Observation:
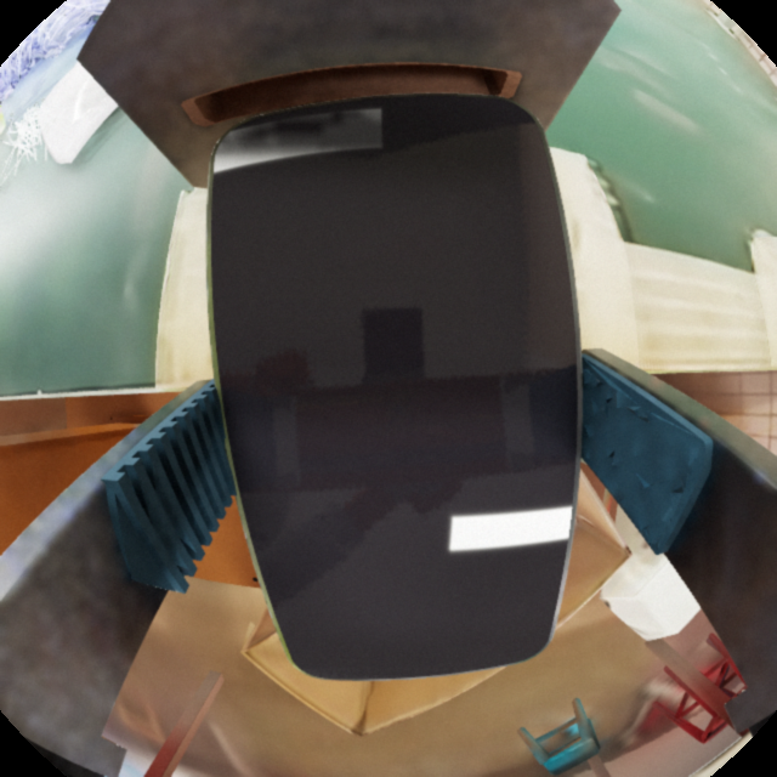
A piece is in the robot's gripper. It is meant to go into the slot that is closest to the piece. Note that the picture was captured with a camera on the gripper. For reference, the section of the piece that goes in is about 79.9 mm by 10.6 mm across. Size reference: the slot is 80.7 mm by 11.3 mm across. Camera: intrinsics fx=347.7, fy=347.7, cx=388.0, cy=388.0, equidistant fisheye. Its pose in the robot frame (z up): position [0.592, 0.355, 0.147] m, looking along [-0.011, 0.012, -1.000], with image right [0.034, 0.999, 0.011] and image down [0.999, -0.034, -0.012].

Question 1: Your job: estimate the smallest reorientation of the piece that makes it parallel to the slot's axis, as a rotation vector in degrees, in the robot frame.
[0, -8, -1]
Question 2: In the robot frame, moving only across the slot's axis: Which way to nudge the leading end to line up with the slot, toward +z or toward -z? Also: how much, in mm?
+z, 1.3 mm
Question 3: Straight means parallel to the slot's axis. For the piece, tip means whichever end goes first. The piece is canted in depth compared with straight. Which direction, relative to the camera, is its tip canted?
Toward the camera
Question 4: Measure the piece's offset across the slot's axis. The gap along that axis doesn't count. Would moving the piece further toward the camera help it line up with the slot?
Yes
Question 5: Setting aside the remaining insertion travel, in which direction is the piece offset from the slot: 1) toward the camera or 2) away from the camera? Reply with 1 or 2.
2
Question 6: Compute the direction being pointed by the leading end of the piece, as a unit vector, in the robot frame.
[-0.99, -0.06, 0.13]
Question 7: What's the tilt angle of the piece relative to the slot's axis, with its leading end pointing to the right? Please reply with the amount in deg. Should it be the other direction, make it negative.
-1
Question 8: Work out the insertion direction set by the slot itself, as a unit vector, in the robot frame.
[-1.00, -0.04, 0.00]
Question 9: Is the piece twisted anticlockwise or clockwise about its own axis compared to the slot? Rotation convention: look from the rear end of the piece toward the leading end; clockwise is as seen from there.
Anticlockwise
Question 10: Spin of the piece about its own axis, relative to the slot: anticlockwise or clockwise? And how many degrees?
Anticlockwise, 2 deg
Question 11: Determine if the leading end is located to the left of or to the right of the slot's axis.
Right
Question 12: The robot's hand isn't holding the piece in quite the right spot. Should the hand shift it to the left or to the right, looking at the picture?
It should shift it to the left.
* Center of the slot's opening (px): [348, 82]
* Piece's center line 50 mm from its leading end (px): [392, 297]
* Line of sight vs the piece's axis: 50 deg
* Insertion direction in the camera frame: [-0.07, -1.00, 0.01]
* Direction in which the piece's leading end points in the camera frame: [-0.09, -0.99, -0.12]
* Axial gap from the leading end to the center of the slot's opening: 8.9 mm
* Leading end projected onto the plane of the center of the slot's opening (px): [371, 84]
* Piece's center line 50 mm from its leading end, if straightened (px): [388, 291]
